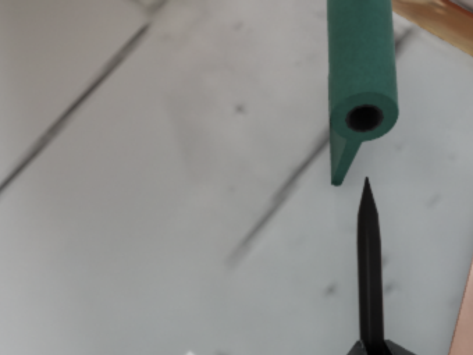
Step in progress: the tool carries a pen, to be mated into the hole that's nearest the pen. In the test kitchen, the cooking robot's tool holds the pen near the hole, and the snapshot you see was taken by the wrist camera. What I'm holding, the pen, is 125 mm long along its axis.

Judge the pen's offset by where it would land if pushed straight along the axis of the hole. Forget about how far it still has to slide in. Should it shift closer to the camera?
Yes

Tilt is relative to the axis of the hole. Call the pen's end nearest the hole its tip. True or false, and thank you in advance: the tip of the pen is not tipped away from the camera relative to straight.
True

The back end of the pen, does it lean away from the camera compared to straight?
Yes

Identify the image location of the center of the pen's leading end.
(366, 177)

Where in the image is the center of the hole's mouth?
(364, 119)

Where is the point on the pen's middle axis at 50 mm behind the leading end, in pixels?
(371, 313)

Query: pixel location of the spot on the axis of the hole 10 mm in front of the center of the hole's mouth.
(365, 143)

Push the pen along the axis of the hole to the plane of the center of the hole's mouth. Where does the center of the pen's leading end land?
(364, 122)

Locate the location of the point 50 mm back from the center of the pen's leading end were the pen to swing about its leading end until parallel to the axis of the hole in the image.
(373, 309)

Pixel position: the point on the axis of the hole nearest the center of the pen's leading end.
(367, 174)
